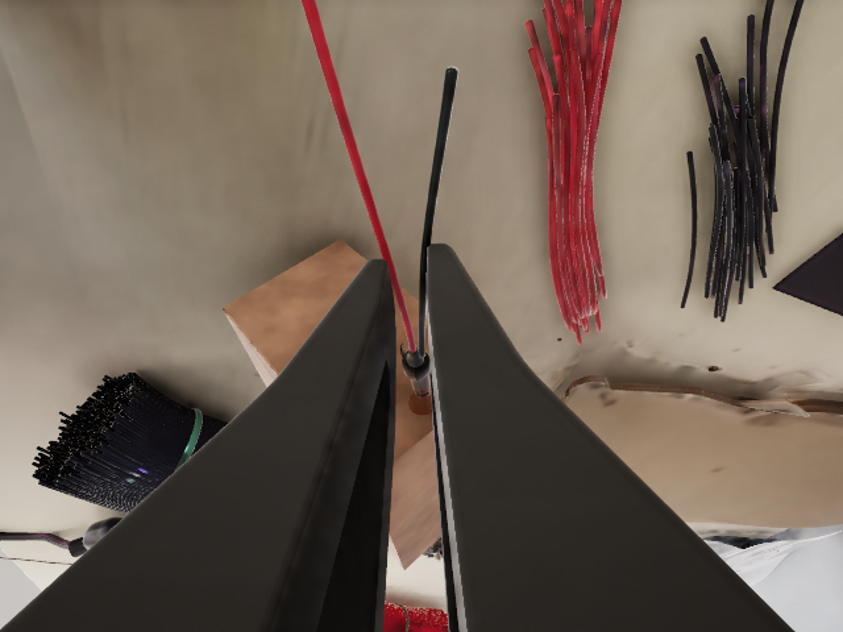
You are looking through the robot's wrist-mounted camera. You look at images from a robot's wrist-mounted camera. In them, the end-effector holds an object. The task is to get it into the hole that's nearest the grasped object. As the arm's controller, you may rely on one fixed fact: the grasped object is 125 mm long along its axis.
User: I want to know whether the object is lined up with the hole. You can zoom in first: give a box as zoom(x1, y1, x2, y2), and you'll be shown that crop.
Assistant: zoom(340, 320, 480, 460)
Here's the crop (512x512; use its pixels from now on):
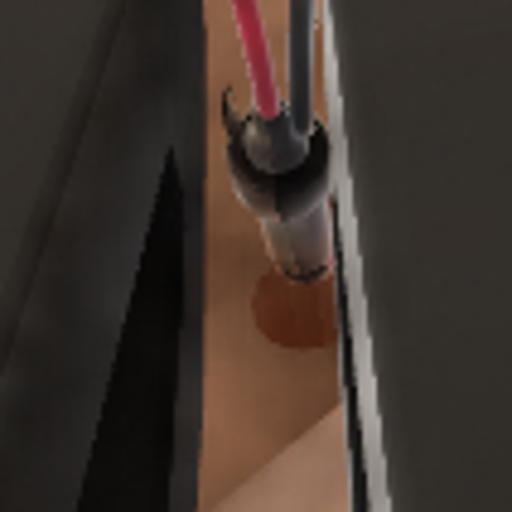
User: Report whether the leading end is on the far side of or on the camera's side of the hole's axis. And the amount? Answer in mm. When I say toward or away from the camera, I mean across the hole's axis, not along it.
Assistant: Far side, 1 mm
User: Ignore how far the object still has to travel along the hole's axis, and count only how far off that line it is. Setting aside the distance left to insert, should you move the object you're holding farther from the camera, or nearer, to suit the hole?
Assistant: Nearer
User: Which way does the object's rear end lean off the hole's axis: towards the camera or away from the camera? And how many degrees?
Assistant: Towards, 10 deg
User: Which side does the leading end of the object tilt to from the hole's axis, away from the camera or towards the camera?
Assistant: Away
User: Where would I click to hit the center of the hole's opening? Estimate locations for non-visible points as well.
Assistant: (312, 300)
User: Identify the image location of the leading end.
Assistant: (306, 261)
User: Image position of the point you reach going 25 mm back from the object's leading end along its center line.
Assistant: (258, 44)
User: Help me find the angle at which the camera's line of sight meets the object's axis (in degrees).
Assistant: 25 deg
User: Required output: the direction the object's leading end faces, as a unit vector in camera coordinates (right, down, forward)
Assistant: [0.09, 0.53, 0.84]
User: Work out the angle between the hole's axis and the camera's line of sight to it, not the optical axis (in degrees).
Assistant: 33 deg
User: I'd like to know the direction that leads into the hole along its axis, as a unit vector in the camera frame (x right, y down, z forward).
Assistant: [0.10, 0.67, 0.74]
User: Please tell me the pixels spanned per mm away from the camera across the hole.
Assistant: 14.4
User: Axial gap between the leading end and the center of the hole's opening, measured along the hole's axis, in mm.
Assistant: 3 mm
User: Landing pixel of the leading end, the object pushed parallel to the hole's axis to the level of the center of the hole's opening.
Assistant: (310, 288)
